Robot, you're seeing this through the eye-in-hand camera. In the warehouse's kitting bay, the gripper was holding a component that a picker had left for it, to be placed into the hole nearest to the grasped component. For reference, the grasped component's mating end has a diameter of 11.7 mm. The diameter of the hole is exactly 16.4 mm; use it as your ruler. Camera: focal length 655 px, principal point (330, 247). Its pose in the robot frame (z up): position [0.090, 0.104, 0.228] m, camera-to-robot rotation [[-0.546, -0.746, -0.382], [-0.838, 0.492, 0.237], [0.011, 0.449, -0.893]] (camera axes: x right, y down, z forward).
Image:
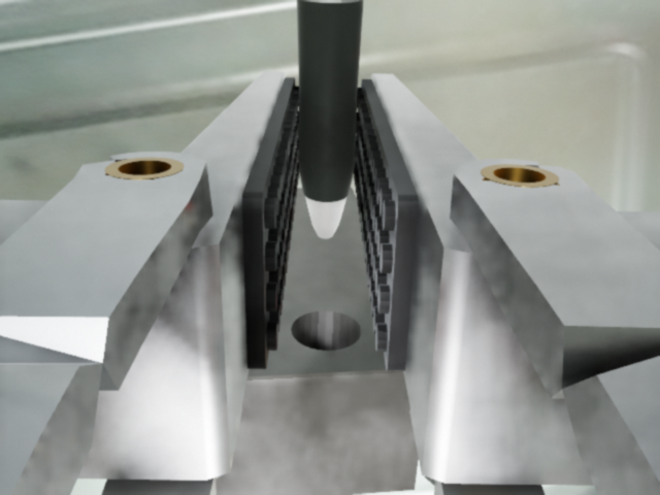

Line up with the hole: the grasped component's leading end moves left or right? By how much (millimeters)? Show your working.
Leading end at (325, 235), hole at (326, 329)
Gap along the axis ≈ 25.2 mm
Pushed straight in, it lands at (321, 333)
Its miss has a component of 4.4 px left
Scale that way ≈ 4.3 px/mm
Offset = 4.4 / 4.3 = 1.0 mm
So: right, 1.0 mm
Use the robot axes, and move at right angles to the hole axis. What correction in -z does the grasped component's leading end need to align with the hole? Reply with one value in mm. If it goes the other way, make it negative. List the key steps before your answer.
Move right ≈ 1.0 mm, along [-0.57, -0.82, 0.02]
Move away from the camera ≈ 1.8 mm, along [-0.01, -0.02, -1.00]
z: 1.0 × 0.02 + 1.8 × -1.0 = -1.8 mm
So: 1.8
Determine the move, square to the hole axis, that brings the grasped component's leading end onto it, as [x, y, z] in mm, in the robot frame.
[-0.6, -0.9, -1.8]
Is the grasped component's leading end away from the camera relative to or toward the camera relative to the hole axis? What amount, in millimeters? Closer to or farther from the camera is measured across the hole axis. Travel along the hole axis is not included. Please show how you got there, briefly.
Leading end at (325, 235), hole at (326, 329)
Gap along the axis ≈ 25.2 mm
Pushed straight in, it lands at (321, 333)
Its miss has a component of 4.4 px toward the camera
Scale that way ≈ 2.43 px/mm
Offset = 4.4 / 2.43 = 1.8 mm
So: toward, 1.8 mm
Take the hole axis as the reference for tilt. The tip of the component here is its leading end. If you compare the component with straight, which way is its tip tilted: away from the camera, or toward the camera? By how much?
Away from the camera, 3 degrees
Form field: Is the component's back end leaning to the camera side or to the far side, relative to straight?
The back end leans 3° to the camera side.
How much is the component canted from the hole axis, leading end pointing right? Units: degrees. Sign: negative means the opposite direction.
1
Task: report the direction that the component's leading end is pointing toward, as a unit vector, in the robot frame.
[-0.83, 0.56, -0.05]
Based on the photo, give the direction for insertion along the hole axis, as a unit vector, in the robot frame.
[-0.82, 0.57, 0.00]
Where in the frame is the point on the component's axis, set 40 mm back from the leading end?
(329, 44)
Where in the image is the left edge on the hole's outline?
(291, 328)
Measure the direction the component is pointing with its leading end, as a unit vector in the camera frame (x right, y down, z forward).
[-0.02, 0.87, 0.49]
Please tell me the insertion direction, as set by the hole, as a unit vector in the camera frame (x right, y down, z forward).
[-0.03, 0.89, 0.45]
